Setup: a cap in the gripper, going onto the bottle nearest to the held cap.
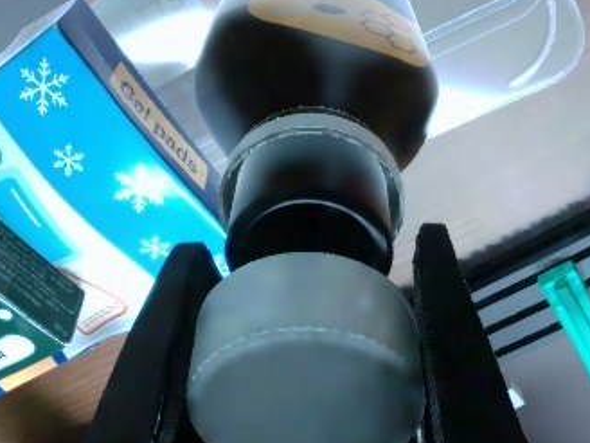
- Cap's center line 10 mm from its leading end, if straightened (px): (304, 394)
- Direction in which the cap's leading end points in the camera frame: [0.01, -0.59, 0.80]

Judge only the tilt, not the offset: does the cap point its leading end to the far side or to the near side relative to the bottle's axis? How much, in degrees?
Far side, 1.0 degrees
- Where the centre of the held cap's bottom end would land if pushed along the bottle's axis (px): (309, 286)
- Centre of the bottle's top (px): (309, 259)
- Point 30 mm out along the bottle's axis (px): (302, 422)
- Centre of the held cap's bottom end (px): (306, 339)
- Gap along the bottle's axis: 11.4 mm

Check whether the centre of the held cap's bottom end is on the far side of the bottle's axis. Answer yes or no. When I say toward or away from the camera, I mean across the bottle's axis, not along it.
Yes

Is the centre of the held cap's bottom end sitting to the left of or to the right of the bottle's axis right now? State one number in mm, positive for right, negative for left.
+0.2
